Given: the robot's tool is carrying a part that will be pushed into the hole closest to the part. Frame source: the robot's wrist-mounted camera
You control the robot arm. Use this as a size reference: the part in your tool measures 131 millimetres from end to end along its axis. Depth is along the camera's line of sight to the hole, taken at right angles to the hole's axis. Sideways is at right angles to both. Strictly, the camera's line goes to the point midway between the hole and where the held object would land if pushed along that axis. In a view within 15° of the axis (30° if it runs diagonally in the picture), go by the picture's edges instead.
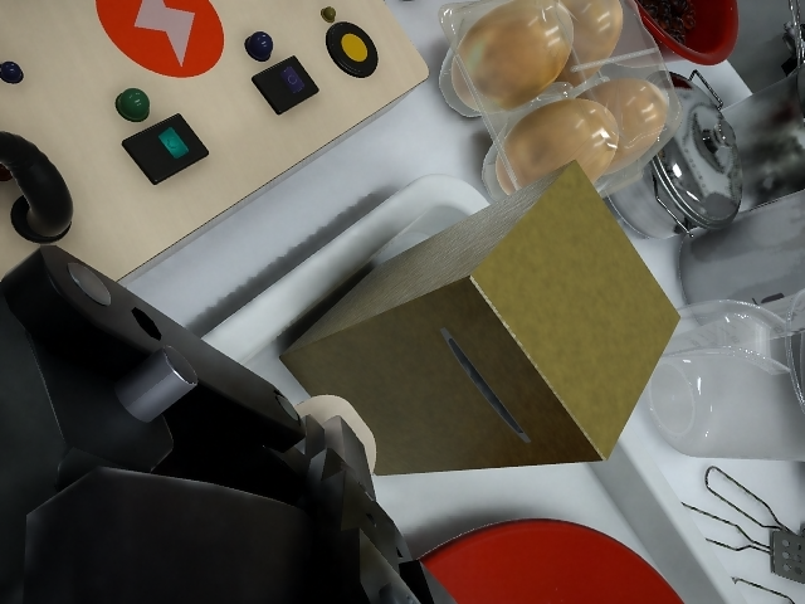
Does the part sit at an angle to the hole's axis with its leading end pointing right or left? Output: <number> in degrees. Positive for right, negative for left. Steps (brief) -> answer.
Leading end at [359, 417]
10 mm back along its center line: [334, 442]
If it were straight, that would be at [336, 443]
The difference has a component of 2.6 px left
At about 3.81 px/mm, that's 2.6 / 3.81 = 0.7 mm
Its back end leans asin(0.7 / 10) = 4° that way, so its leading end points right
Answer: 4
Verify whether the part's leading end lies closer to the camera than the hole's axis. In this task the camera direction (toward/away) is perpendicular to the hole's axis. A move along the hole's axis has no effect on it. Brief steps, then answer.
Leading end at [359, 417], hole at [483, 387]
Gap along the axis ≈ 19.3 mm
Pushed straight in, it lands at [399, 372]
Its miss has a component of 41.6 px farther from the camera
Scale that way ≈ 2.02 px/mm
Offset = 41.6 / 2.02 = 20.6 mm
Answer: no
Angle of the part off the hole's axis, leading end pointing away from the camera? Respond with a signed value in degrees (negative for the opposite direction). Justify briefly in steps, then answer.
If it were straight, the part would be seen about 64° from end-on
It's seen about 68° from end-on
Its back end leans 68 - 64 = 4° farther from the camera, so its leading end points closer to the camera
Answer: -4
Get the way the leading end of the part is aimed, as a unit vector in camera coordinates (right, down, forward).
[0.63, -0.57, 0.53]
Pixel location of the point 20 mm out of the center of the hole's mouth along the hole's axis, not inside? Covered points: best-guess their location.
[443, 441]
